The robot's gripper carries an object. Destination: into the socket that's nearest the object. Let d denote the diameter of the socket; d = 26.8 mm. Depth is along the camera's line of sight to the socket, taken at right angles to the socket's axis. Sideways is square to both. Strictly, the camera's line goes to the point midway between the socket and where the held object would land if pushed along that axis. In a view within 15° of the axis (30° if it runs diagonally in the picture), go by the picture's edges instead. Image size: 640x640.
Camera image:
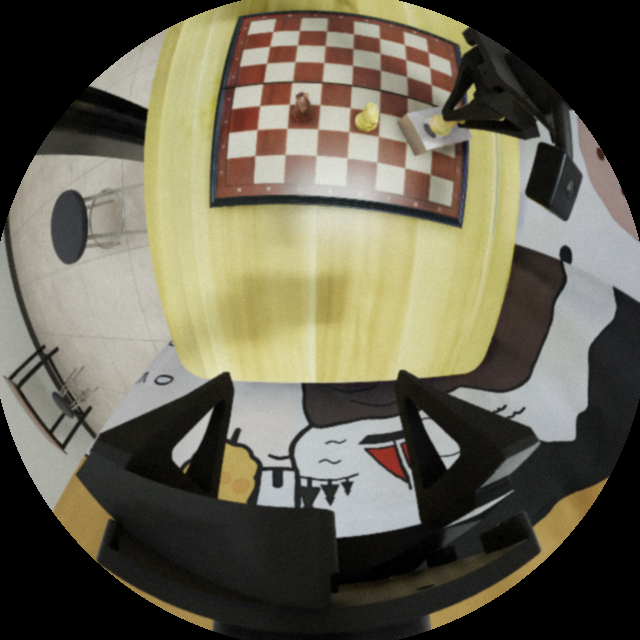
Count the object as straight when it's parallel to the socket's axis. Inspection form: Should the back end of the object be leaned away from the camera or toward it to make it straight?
The back end should be leaned 14.4° toward the camera.
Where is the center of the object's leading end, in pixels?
(437, 126)
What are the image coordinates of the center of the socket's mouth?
(434, 128)
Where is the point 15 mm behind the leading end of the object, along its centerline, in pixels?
(446, 122)
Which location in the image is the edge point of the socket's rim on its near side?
(426, 132)
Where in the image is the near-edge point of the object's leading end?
(431, 130)
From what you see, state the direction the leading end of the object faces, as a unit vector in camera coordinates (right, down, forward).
[-0.23, -0.30, 0.92]
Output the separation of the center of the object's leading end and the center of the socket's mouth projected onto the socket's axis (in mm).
7.6 mm
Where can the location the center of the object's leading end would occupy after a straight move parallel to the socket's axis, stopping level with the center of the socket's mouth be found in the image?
(434, 128)
